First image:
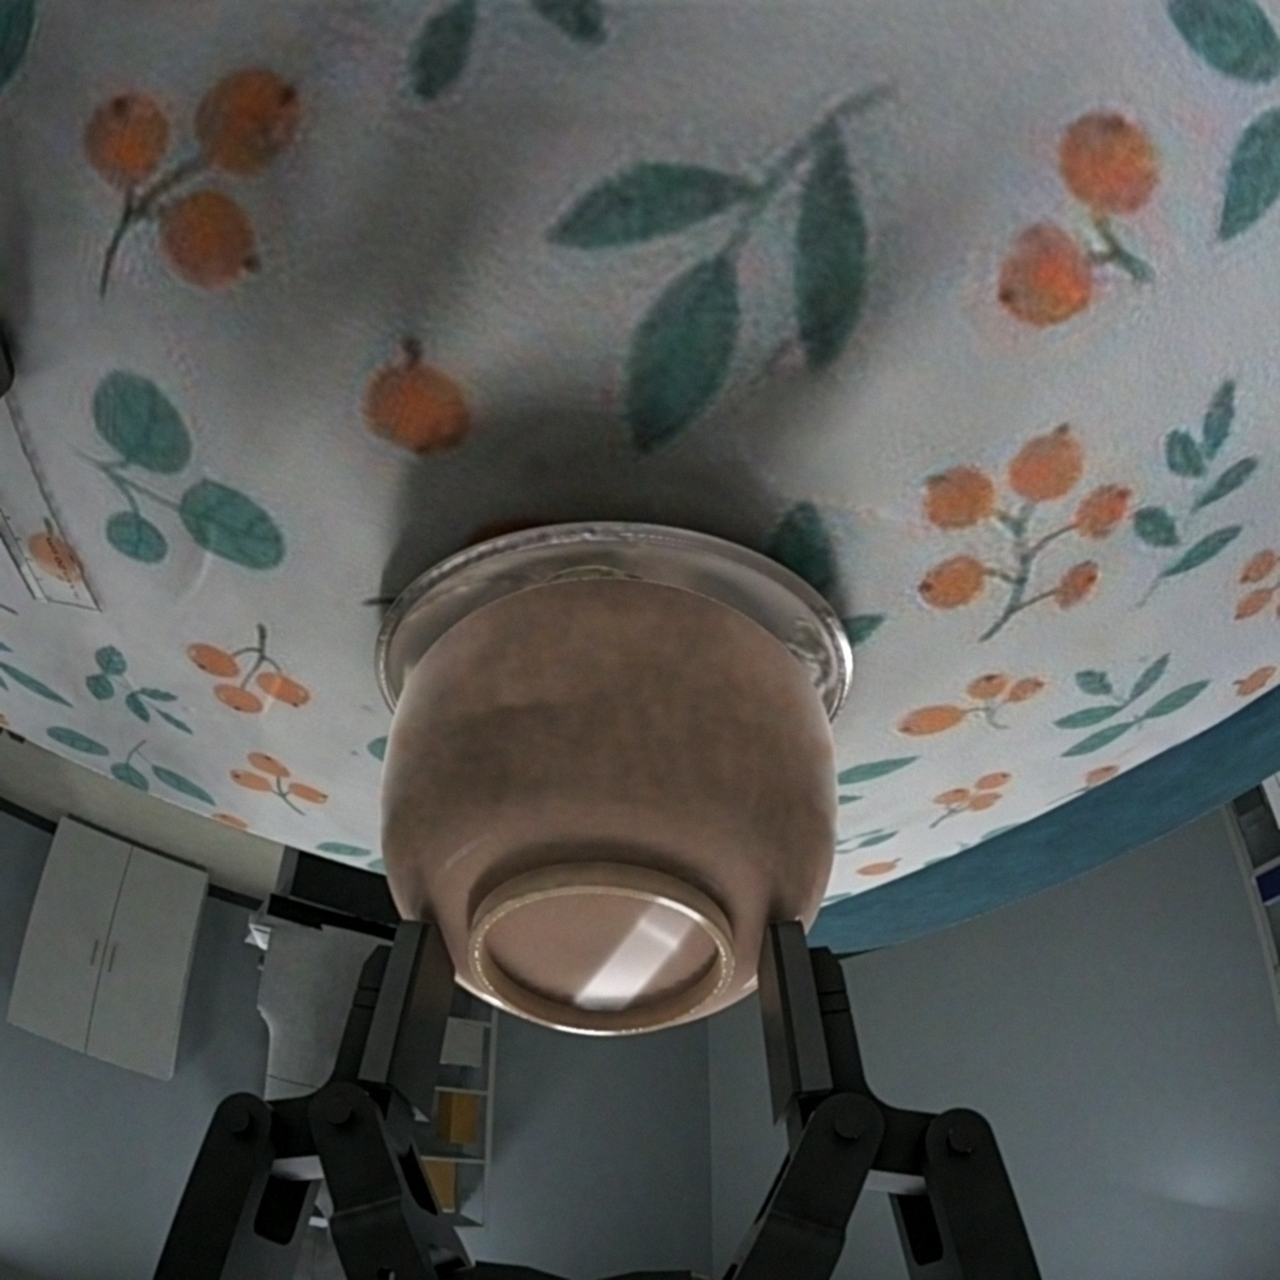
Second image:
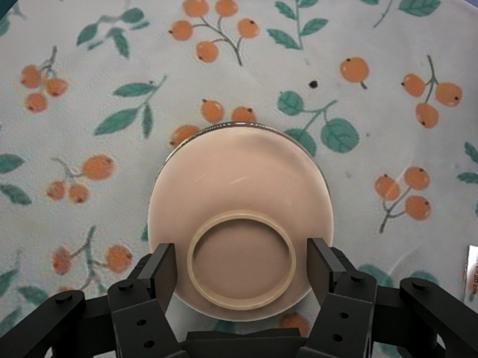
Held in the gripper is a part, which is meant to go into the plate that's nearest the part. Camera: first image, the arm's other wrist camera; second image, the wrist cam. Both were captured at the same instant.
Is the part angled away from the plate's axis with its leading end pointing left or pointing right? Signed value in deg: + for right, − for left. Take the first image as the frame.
+1
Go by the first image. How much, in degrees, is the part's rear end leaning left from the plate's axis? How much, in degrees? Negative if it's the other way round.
+1
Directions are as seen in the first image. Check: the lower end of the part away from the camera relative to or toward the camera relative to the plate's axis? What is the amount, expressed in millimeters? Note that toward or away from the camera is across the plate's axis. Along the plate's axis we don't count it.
Toward, 6.0 mm
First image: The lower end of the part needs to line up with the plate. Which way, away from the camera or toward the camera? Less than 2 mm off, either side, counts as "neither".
Away
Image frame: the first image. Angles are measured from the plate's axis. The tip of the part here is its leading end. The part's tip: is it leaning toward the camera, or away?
away
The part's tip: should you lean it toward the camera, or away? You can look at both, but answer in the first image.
toward
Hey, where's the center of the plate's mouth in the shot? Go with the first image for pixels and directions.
[612, 709]
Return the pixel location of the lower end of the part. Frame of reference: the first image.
[610, 788]
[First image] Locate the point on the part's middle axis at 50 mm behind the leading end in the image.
[601, 937]
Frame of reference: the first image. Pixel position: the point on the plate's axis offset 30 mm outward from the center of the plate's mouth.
[610, 801]
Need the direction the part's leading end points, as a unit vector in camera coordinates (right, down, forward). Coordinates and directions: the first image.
[0.00, -0.44, 0.90]
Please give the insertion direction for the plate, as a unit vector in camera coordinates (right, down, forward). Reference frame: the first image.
[0.00, -0.78, 0.63]
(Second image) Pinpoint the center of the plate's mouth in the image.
[240, 209]
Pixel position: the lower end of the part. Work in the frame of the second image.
[240, 216]
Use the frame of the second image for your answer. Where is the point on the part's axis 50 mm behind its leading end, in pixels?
[241, 255]
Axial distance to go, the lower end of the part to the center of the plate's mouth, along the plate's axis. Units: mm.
29.1 mm
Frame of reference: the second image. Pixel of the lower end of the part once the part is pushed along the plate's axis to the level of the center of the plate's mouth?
[240, 217]
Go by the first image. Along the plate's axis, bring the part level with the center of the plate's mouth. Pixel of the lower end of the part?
[612, 697]
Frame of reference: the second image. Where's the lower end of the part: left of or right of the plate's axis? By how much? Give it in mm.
0.0 mm
